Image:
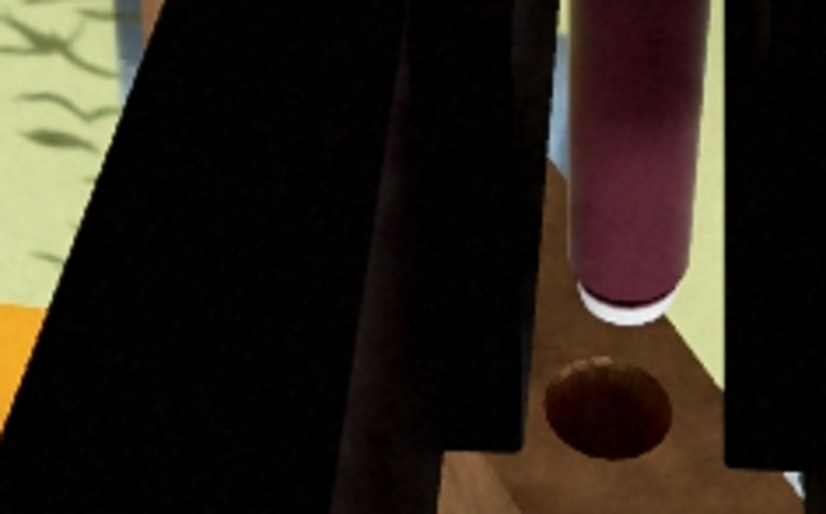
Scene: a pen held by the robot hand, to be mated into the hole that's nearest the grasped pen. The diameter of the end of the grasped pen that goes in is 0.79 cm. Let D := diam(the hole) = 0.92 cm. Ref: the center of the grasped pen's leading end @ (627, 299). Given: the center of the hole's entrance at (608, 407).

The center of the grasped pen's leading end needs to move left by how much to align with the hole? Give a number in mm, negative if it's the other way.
-0.4
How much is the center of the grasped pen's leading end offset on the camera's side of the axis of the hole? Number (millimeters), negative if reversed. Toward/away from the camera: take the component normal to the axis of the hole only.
0.2
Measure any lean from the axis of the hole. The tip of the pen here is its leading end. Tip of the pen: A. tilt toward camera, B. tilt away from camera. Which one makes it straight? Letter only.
A
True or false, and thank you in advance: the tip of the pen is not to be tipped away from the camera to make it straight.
True
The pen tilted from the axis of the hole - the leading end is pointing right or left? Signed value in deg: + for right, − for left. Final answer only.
6.2
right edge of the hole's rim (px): (672, 422)
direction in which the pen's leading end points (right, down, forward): [-0.04, 0.63, 0.78]
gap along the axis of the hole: 11.8 mm
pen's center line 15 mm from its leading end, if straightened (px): (663, 137)
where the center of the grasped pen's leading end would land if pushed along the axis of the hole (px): (602, 408)
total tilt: 8.4 degrees
